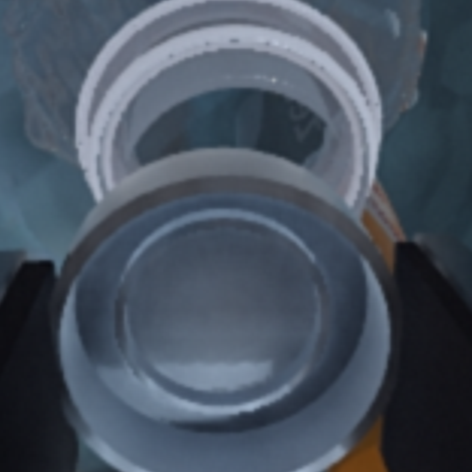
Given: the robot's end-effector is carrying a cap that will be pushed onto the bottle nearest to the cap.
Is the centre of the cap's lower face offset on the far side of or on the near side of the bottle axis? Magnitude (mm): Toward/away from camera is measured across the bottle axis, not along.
7.3 mm to the far side

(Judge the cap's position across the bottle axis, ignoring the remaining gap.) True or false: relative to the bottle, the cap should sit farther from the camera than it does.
False
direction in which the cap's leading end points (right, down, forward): [-0.03, -0.41, 0.91]

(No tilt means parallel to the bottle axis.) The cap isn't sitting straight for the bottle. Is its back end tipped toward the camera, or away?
Toward

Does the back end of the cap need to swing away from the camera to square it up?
Yes
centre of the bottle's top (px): (237, 193)

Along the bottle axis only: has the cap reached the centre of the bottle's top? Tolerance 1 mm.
no
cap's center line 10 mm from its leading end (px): (225, 344)
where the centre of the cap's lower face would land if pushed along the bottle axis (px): (217, 249)

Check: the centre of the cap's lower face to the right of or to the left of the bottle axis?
left
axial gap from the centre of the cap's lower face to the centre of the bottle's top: 10.0 mm
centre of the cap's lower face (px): (221, 302)
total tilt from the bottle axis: 14°
